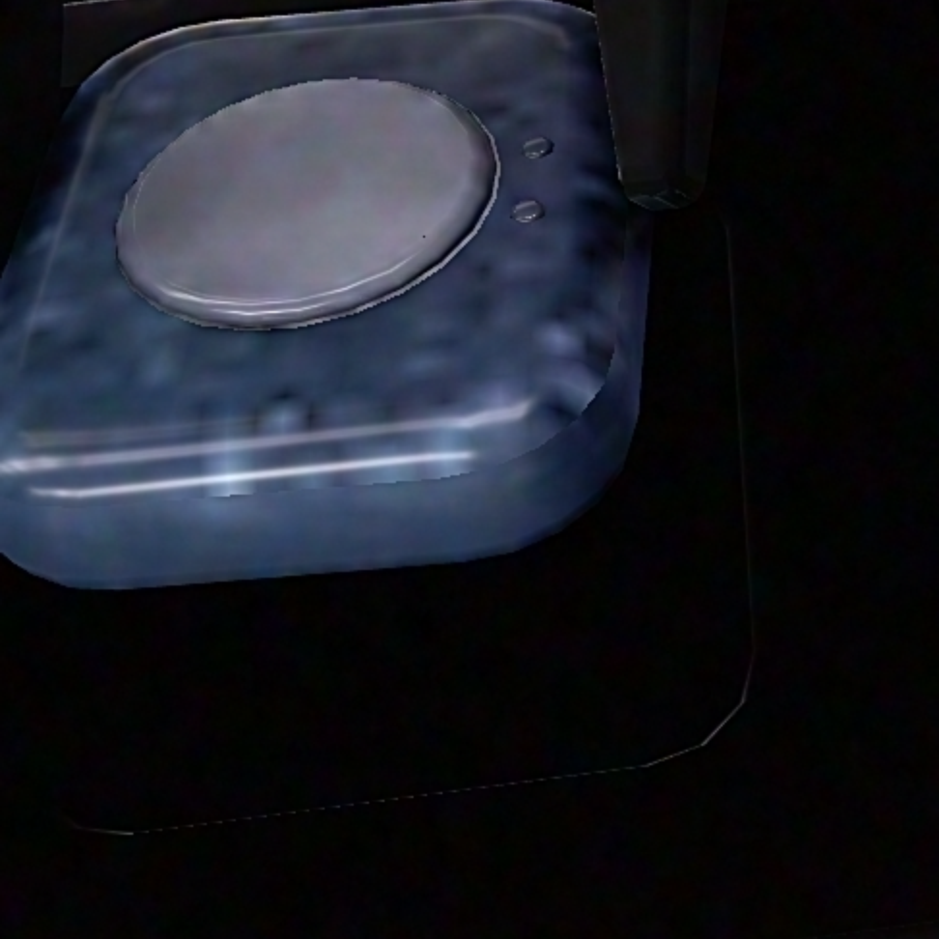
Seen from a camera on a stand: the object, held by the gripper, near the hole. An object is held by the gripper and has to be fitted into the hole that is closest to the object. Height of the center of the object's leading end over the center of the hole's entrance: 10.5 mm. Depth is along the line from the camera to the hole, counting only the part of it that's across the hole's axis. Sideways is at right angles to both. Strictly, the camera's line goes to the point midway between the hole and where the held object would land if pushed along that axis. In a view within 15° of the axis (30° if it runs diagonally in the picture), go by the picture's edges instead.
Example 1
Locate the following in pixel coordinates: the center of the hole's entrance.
[394, 447]

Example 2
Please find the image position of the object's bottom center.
[349, 321]

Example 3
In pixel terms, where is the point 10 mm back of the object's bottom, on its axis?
[309, 201]

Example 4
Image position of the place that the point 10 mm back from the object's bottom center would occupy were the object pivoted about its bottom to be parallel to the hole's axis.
[305, 219]

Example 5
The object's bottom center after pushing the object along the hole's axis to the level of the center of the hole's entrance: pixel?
[390, 419]

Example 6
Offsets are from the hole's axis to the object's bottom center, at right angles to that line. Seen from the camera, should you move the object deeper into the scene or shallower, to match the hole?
Shallower

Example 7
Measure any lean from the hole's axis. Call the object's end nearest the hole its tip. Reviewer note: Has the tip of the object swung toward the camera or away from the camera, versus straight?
The tip has swung 8° toward the camera.

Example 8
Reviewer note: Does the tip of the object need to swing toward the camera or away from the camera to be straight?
The tip needs to swing 8° away from the camera.

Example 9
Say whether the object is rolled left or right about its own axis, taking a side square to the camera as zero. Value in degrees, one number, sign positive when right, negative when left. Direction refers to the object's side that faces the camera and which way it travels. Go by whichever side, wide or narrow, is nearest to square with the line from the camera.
-20

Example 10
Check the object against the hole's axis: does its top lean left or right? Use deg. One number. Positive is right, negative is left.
4
